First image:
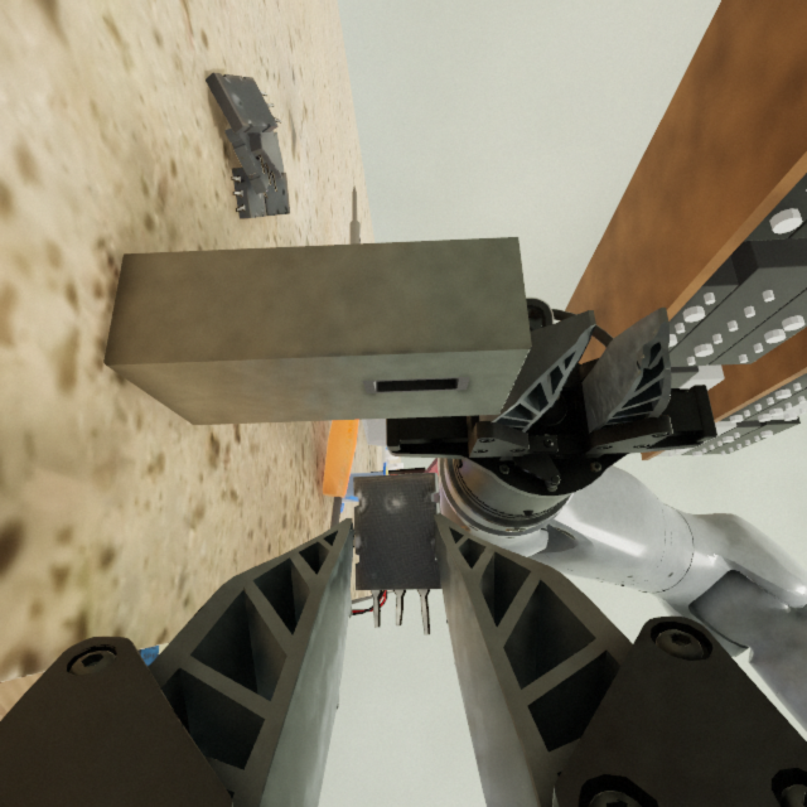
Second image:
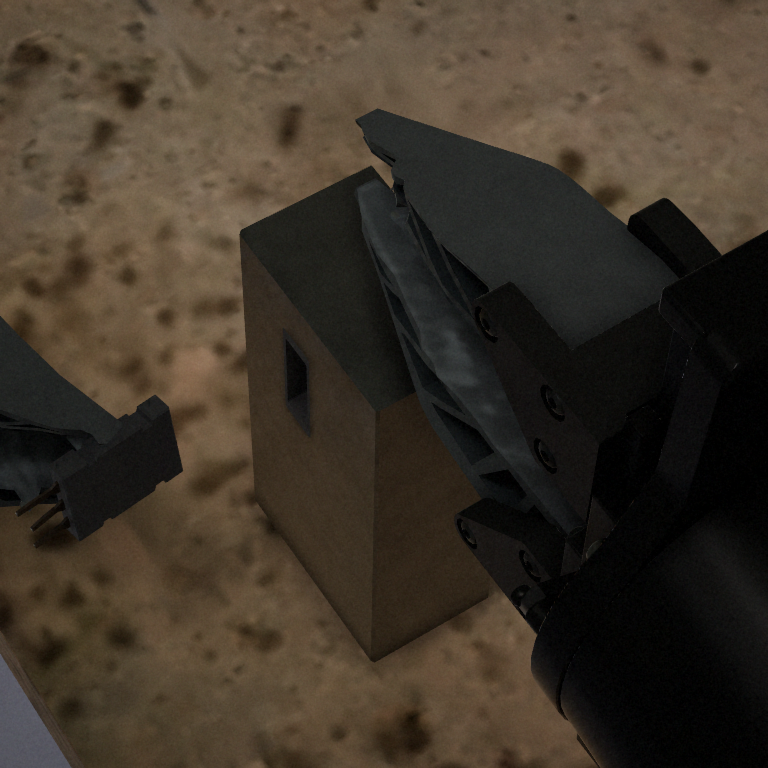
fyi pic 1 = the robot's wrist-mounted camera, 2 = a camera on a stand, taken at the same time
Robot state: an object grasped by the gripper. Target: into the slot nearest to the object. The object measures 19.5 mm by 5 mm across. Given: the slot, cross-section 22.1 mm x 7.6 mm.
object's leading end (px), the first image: (395, 475)
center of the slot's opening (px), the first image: (416, 385)
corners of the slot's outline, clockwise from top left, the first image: (373, 381), (458, 378), (456, 389), (375, 392)
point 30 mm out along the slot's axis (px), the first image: (420, 499)
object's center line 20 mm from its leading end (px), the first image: (398, 563)
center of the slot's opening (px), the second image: (296, 383)
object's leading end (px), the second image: (169, 433)
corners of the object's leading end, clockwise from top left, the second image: (154, 393), (169, 407), (184, 471), (169, 457)
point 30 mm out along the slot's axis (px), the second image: (163, 453)
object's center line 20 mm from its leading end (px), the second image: (87, 488)
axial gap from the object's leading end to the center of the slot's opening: 25.2 mm
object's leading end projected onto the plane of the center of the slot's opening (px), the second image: (279, 376)
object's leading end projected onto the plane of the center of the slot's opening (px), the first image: (393, 376)

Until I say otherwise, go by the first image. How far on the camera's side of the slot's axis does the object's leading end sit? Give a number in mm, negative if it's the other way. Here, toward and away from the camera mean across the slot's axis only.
+6.6

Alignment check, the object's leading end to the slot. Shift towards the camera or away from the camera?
away

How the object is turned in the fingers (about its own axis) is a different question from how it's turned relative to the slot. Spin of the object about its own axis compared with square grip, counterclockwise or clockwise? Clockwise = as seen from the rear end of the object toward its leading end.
counterclockwise

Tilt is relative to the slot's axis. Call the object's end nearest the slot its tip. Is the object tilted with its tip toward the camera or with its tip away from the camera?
It's tilted 8° with its tip toward the camera.

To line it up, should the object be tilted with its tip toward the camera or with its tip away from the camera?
Tilt it 8° with its tip away from the camera.

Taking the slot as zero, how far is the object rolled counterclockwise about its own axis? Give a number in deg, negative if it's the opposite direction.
+9

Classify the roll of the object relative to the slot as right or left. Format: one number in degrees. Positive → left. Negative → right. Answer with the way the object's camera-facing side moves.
+9

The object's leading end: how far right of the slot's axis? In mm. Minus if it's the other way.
-5.8

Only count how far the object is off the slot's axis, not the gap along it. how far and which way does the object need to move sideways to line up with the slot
5.8 mm right
